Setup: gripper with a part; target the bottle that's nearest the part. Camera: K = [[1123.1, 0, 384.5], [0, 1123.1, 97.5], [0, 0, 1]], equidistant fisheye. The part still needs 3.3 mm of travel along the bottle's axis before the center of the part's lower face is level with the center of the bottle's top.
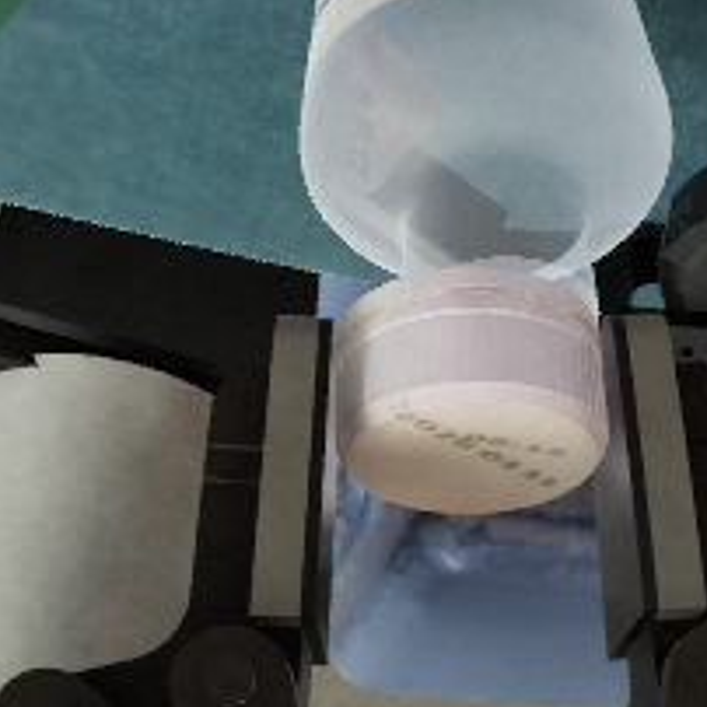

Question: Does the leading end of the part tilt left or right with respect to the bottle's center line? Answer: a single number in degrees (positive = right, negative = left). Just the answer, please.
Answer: 0
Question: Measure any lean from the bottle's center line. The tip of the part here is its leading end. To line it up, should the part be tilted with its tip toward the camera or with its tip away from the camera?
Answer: Tilt it 5° with its tip away from the camera.
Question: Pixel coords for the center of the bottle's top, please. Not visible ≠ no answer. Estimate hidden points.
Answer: [501, 322]
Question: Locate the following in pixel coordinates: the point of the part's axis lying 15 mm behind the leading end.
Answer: [470, 448]
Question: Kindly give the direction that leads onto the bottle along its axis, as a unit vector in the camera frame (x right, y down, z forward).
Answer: [0.03, -0.64, 0.77]
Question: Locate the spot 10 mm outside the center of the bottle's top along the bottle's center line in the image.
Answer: [504, 385]
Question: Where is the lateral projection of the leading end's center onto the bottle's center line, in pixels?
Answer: [502, 342]
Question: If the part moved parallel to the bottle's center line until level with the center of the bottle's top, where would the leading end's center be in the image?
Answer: [467, 322]
